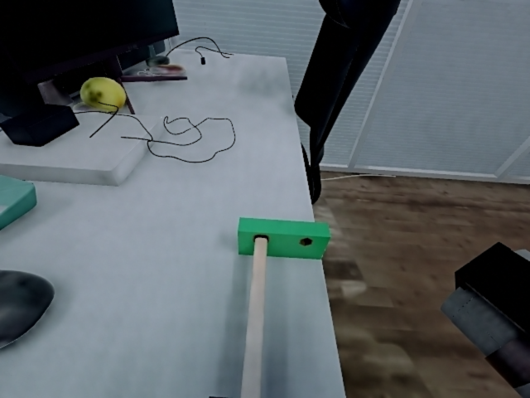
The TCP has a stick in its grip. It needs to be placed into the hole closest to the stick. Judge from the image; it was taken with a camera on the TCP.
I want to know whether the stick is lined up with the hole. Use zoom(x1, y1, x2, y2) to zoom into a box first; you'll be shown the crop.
zoom(210, 220, 310, 320)
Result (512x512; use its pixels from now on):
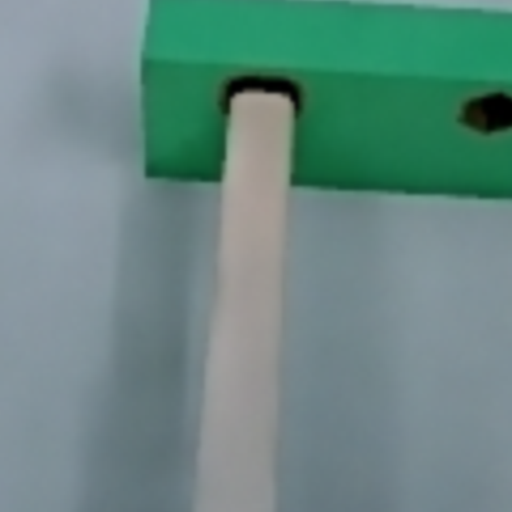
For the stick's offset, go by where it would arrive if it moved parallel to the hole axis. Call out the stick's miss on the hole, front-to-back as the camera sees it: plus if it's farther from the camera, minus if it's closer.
+2 mm
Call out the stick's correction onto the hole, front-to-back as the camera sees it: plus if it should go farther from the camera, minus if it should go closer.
-2 mm
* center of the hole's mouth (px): [261, 98]
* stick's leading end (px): [261, 108]
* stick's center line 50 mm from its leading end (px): [245, 338]
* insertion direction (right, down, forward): [0.03, -0.68, 0.74]
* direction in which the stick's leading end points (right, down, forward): [0.04, -0.68, 0.73]
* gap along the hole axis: 1 mm
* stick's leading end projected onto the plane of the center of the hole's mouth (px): [262, 105]
